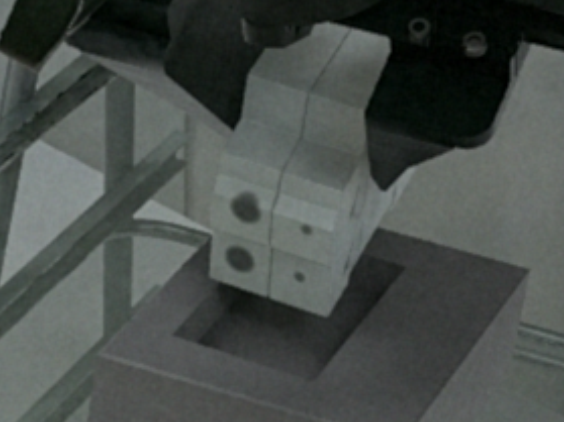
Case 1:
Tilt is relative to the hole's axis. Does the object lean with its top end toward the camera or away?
toward

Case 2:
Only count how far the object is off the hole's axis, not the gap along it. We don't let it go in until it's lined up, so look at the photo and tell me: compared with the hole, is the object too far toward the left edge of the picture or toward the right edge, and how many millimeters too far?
Toward the right edge, 2.4 mm

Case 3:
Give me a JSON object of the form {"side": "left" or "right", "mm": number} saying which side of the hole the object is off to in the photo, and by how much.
{"side": "right", "mm": 2.4}

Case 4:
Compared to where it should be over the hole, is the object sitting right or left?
right

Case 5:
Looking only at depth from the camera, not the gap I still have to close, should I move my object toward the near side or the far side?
Toward the near side.

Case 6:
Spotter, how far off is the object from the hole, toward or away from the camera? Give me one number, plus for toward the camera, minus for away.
-24.5 mm

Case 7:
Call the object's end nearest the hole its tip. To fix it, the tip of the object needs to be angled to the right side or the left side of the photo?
It needs to be angled to the left side.

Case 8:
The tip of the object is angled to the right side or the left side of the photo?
It is angled to the right side.
